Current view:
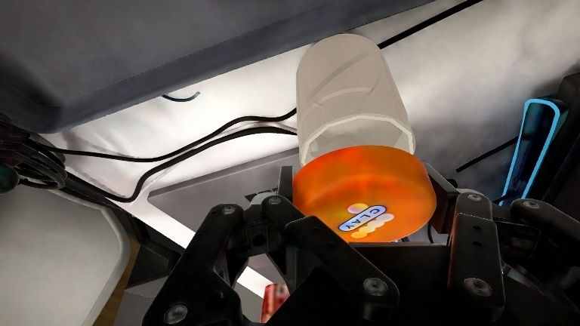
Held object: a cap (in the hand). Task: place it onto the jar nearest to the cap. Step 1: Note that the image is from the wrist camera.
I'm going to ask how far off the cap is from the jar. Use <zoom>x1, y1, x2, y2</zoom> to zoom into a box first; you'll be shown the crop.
<zoom>260, 10, 500, 250</zoom>
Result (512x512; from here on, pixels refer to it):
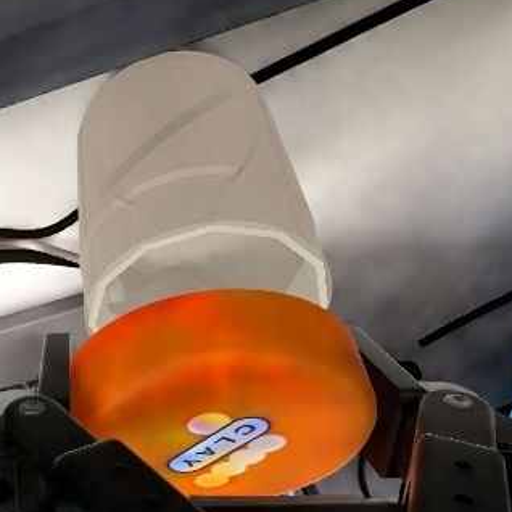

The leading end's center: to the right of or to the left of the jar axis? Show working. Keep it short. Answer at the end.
Leading end at (205, 383), jar at (205, 314)
Gap along the axis ≈ 22.1 mm
Pushed straight on, it lands at (193, 317)
Its miss has a component of 12.4 px to the left
Scale that way ≈ 3.7 px/mm
Offset = 12.4 / 3.7 = 3.4 mm
Answer: Left

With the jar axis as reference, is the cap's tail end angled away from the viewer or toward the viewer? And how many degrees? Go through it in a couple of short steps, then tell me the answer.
If it were straight, the cap would be seen about 57° from end-on
It's seen about 57° from end-on
Its tail end leans 57 - 57 = 0°
Answer: 0°

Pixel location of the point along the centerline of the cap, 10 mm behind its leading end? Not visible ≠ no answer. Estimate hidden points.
(211, 417)

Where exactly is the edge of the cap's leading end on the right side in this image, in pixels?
(356, 358)

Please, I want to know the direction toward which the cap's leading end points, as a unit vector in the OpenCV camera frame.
[-0.01, -0.78, 0.63]

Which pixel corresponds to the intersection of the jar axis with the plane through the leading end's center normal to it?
(218, 380)

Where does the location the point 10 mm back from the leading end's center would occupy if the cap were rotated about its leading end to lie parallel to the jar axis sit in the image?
(211, 417)

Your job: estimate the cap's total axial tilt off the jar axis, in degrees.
1
